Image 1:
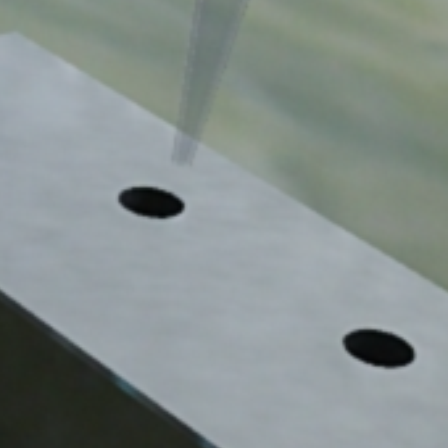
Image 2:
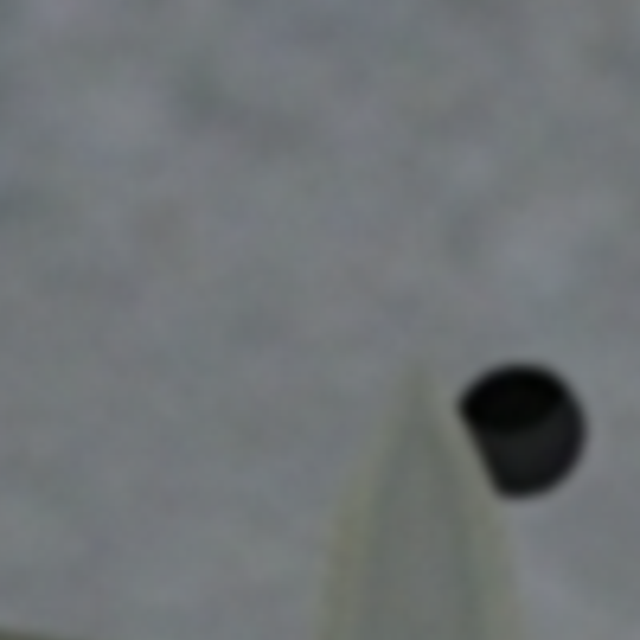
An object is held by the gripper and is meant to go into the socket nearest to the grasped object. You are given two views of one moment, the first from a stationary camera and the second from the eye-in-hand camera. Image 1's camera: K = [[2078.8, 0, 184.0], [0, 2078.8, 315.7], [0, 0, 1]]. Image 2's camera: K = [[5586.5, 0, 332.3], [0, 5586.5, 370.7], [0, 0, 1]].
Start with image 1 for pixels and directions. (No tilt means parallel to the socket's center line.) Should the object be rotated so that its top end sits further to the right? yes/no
no
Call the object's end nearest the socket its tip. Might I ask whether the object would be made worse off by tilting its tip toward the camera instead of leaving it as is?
Yes
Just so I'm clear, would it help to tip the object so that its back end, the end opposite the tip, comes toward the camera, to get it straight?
Yes
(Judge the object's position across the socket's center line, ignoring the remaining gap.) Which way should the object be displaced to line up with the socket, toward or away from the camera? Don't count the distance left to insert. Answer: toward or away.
away
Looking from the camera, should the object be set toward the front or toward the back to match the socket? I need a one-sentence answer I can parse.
It should be set toward the back.
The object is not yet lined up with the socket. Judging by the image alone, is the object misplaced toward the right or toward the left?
Toward the right
